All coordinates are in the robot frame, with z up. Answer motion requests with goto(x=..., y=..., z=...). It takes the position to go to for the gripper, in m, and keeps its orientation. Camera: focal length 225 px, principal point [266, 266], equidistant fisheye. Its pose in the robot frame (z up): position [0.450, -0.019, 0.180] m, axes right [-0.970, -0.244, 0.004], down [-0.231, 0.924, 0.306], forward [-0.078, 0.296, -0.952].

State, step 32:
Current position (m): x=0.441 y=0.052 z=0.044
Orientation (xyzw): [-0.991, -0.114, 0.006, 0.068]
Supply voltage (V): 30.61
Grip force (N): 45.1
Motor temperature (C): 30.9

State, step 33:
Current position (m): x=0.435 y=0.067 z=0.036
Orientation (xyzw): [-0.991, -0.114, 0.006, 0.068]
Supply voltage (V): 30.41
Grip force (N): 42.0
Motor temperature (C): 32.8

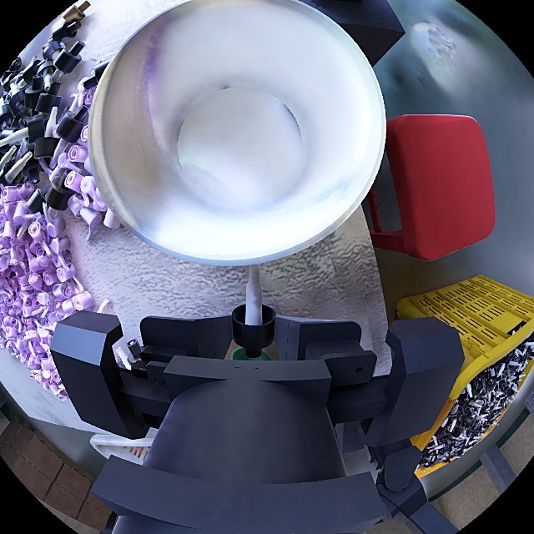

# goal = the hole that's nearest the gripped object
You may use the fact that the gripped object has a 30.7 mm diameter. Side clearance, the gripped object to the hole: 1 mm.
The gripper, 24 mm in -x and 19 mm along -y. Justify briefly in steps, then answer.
Now at x=0.435 y=0.067 z=0.036
Move by x=-0.024 y=-0.019 z=0.000
x: 0.435 - 0.024 = 0.411
y: 0.067 - 0.019 = 0.048
z: 0.036 + 0.000 = 0.036
Answer: goto(x=0.411, y=0.048, z=0.036)
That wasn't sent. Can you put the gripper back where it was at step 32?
goto(x=0.441, y=0.052, z=0.044)
